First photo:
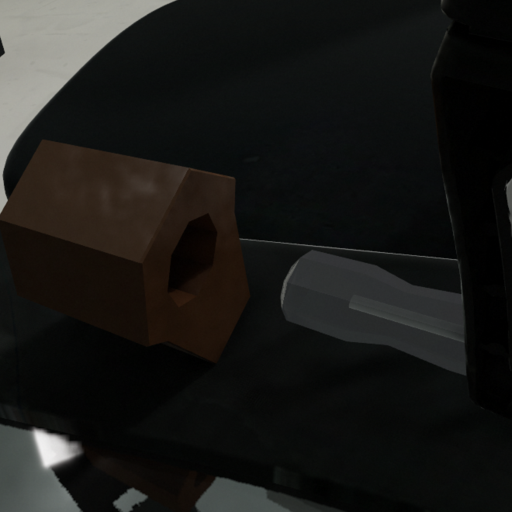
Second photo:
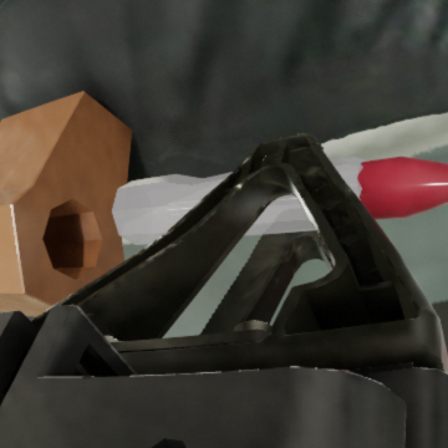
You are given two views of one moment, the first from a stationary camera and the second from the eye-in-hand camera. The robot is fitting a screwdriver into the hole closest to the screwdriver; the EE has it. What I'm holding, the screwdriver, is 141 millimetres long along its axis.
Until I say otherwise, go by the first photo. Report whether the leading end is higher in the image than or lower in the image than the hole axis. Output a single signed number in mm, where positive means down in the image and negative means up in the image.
-1
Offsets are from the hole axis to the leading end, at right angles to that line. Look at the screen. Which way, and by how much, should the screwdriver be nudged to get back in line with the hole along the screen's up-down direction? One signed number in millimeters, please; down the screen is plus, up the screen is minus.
+1 mm
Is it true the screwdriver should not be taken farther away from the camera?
Yes
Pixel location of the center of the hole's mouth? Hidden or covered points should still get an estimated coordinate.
[193, 261]
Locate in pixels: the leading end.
[290, 283]
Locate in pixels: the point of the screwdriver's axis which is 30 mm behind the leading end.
[430, 324]
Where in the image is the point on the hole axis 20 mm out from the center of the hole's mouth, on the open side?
[270, 283]
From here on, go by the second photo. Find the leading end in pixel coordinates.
[127, 213]
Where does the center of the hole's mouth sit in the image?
[73, 239]
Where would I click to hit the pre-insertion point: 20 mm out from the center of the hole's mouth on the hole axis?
[124, 234]
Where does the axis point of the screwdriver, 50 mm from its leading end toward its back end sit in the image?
[304, 196]
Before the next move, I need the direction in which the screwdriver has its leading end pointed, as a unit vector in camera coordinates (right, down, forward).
[-0.80, 0.08, 0.59]
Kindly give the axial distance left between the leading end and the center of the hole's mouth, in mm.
23 mm
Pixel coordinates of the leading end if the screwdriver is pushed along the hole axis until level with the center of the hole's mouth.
[70, 220]
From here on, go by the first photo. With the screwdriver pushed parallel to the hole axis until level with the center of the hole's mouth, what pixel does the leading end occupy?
[204, 258]
